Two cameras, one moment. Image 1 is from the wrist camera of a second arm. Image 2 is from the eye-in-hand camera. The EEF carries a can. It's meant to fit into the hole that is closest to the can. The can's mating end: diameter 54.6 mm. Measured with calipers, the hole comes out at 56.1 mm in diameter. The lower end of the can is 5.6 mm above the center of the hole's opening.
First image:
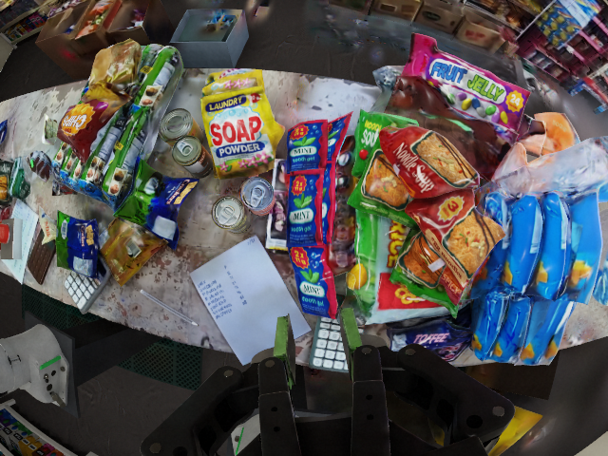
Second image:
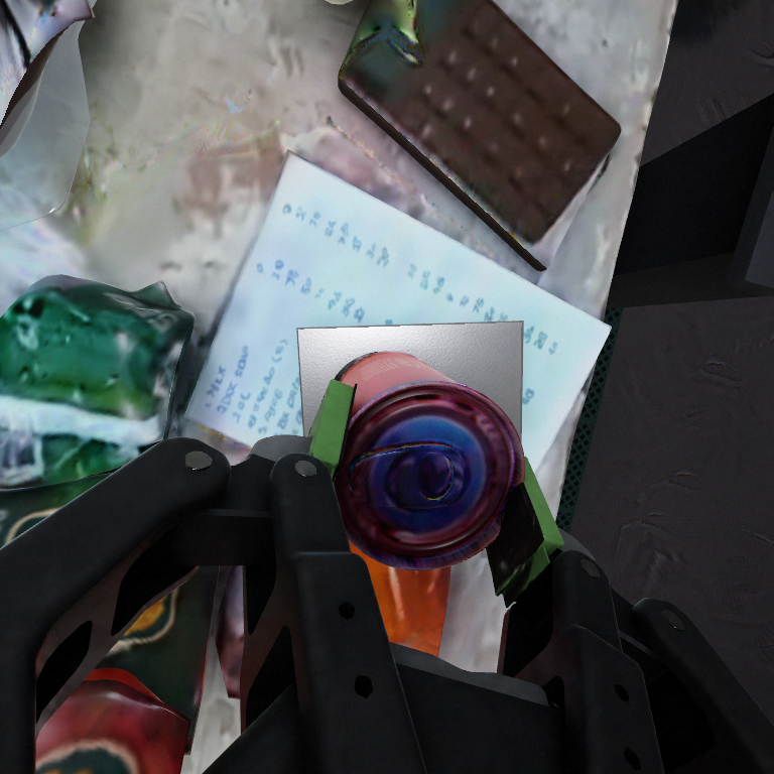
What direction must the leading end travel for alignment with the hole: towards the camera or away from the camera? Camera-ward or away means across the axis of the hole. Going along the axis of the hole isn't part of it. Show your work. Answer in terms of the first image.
The first image: leading end at (5, 233), hole at (7, 233)
The second image: leading end at (390, 407), hole at (383, 408)
Let g be the gap along the axis, d the offset away from the first image's camera, and s the offset downward in the first image
s ≈ 2.6 mm
In the first image it looks 4.0 mm out along the axis: 0.87 g + 0.5 d = 4.0
In the second image it looks 1.1 mm out along the axis: 0.22 g + 0.84 d + 0.5 s = 1.1
Solving: g = 5.6 mm, d = -1.7 mm
So: Away

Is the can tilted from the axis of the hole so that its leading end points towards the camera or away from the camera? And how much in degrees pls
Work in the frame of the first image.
Towards, 2°

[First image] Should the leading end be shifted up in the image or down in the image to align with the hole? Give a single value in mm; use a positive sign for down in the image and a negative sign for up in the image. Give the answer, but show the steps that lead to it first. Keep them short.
Leading end at (5, 233), hole at (7, 233)
Gap along the axis ≈ 5.6 mm
Pushed straight in, it lands at (7, 234)
Its miss has a component of 0.9 px down in the image
Scale that way ≈ 0.37 px/mm
Offset = 0.9 / 0.37 = 2.4 mm
So: -2.4
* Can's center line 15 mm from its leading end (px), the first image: (2, 233)
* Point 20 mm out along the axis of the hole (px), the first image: (2, 232)
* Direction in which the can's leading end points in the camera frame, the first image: [-0.01, 0.10, 0.99]
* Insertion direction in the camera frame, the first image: [-0.04, 0.11, 0.99]
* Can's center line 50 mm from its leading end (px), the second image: (407, 438)
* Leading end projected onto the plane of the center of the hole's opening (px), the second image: (388, 405)

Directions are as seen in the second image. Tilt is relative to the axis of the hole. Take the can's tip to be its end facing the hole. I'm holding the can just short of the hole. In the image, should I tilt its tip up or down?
Down
